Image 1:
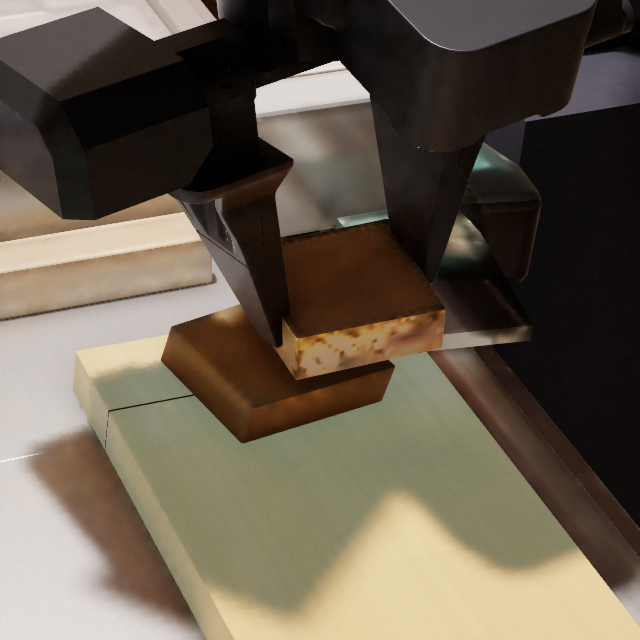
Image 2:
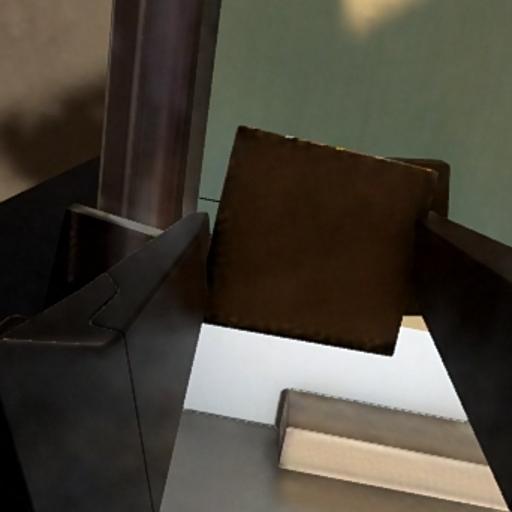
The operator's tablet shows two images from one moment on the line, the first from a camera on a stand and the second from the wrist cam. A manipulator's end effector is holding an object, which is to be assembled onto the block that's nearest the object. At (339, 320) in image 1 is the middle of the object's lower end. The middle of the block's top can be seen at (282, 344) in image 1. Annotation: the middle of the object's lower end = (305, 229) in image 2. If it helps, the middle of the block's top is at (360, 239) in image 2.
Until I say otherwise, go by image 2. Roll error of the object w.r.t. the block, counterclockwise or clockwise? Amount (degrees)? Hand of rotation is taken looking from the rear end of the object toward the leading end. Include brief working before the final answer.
Across its leading end, its midline runs from (214, 208) to (393, 248)
Matched to the block, that would run from (212, 232) to (397, 225)
So it's rolled about 15° clockwise
=> 15° clockwise

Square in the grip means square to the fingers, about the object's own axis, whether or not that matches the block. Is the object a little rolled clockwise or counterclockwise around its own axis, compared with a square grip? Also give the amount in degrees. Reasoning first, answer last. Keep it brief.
Across its leading end, its midline runs from (214, 208) to (393, 248)
Square in the fingers, that would run from (212, 231) to (397, 227)
So it's rolled about 15° clockwise
=> 15° clockwise

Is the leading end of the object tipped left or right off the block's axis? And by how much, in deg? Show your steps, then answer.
Leading end at (305, 229)
10 mm back along its center line: (308, 245)
If it were straight, that would be at (305, 245)
The difference has a component of 2.7 px right
At about 4.32 px/mm, that's 2.7 / 4.32 = 0.6 mm
Its rear end leans asin(0.6 / 10) = 3° that way, so its leading end points left
=> 3° left

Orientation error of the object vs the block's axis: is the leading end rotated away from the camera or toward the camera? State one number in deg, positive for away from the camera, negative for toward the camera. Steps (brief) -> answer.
If it were straight, the object would be seen about 21° from end-on
It's seen about 23° from end-on
Its rear end leans 23 - 21 = 2° away from the camera, so its leading end points toward the camera
=> -2

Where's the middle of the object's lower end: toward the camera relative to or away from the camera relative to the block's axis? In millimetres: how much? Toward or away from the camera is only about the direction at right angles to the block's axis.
8.2 mm toward

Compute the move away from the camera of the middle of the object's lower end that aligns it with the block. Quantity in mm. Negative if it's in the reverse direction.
8.2
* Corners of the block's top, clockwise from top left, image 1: (168, 324), (303, 280), (397, 364), (258, 414)
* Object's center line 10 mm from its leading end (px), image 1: (340, 291)
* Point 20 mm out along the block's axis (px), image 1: (287, 286)
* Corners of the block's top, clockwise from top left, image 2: (271, 156), (452, 152), (445, 319), (277, 318)
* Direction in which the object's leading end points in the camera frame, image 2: [0.00, -0.22, 0.98]
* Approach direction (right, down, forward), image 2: [0.07, -0.20, 0.98]
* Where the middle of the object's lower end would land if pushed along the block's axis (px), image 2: (305, 218)
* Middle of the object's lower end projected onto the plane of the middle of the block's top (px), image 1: (337, 341)
